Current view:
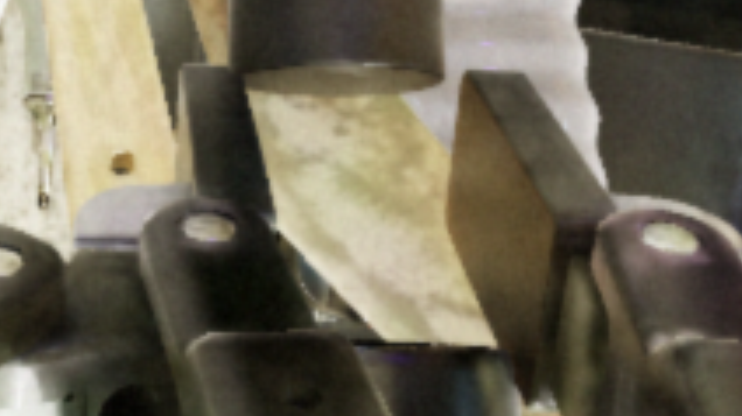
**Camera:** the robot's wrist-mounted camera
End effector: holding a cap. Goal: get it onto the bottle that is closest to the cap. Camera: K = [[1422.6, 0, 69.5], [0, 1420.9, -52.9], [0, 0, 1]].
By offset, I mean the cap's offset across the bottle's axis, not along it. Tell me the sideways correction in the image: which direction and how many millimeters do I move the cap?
Left, 3.1 mm
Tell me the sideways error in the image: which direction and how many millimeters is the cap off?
Right, 3.1 mm
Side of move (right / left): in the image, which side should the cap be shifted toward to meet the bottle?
Left
